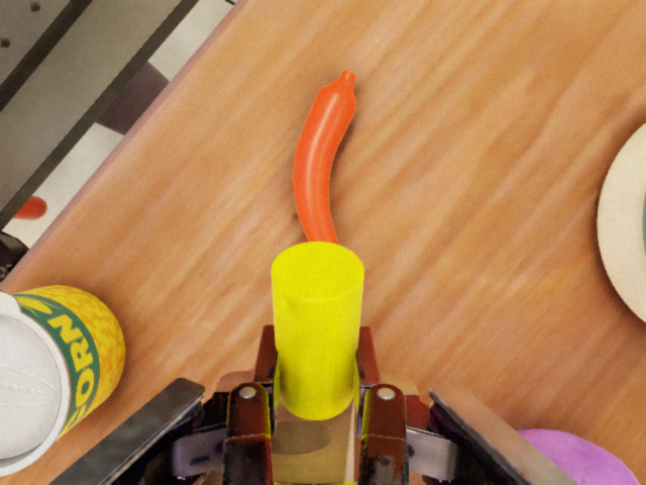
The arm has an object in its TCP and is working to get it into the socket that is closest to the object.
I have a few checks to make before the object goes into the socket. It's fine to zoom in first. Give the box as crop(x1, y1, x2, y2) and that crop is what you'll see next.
crop(170, 175, 480, 485)
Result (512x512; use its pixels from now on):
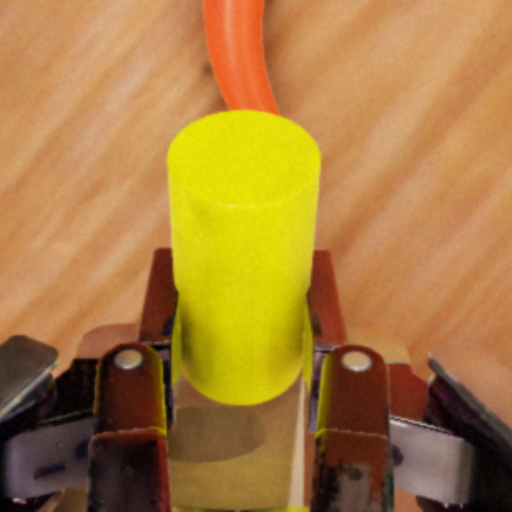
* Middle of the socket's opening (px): [202, 431]
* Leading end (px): [241, 351]
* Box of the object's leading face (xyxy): [178, 302, 304, 406]
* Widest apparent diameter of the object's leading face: 126 px
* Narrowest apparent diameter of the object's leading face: 104 px
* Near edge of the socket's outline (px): [200, 462]
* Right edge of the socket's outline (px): [267, 431]
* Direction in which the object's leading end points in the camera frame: [-0.02, 0.81, 0.59]
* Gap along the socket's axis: 0.0195 m
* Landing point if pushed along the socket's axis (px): [241, 432]

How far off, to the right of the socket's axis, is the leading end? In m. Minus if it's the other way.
0.0092

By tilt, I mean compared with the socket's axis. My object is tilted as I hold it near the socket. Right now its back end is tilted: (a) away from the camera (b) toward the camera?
b

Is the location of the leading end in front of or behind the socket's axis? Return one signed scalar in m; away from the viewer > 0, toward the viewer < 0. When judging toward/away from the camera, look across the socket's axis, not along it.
-0.0005

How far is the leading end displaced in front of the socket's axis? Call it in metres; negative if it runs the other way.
0.0005

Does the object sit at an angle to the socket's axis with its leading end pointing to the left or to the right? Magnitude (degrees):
0°

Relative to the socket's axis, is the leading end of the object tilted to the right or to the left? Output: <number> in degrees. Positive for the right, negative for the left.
0
